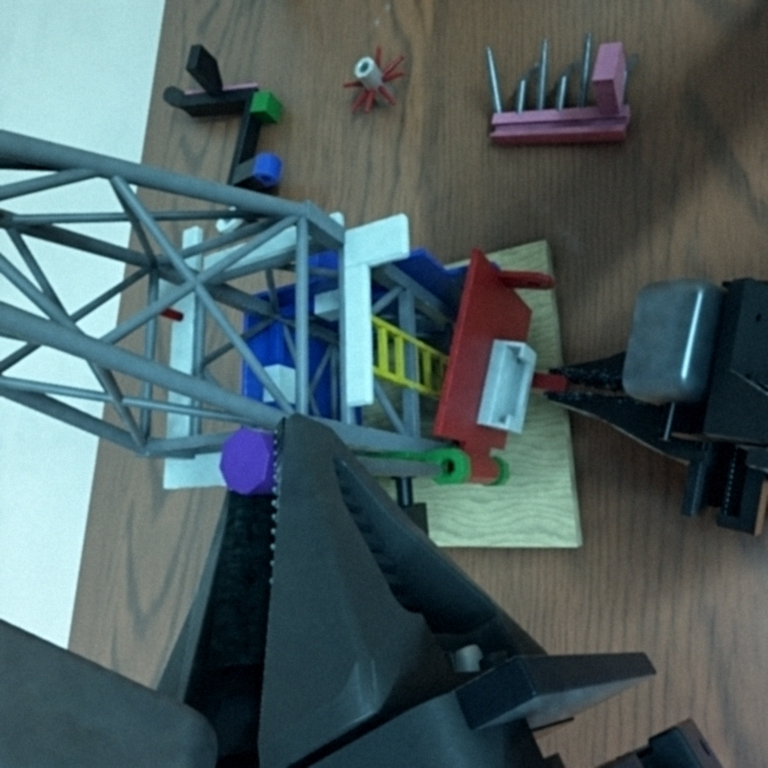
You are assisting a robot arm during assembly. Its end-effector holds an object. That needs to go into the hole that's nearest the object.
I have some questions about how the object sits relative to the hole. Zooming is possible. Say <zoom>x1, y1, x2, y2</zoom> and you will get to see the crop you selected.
<zoom>400, 420, 500, 520</zoom>
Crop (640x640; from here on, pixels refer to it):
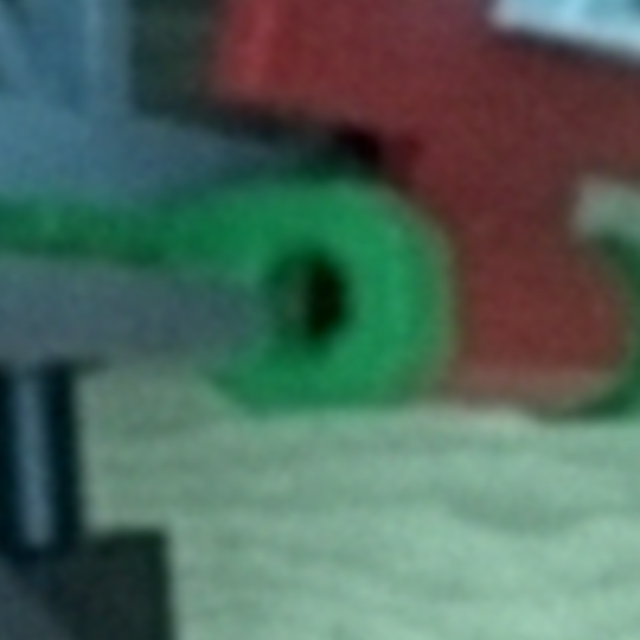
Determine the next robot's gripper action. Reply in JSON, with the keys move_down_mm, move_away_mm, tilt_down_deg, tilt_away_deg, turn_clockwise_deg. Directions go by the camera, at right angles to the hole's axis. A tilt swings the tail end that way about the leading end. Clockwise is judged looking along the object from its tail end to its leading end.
{"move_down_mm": -1.7, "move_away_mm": 2.1, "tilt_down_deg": -1, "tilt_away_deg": 1, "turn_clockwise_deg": 0}
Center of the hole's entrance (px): (294, 297)
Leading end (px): (255, 319)
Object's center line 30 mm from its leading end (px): (62, 310)
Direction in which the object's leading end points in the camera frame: [0.48, 0.15, 0.87]
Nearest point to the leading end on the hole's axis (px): (229, 290)
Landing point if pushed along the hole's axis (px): (319, 325)
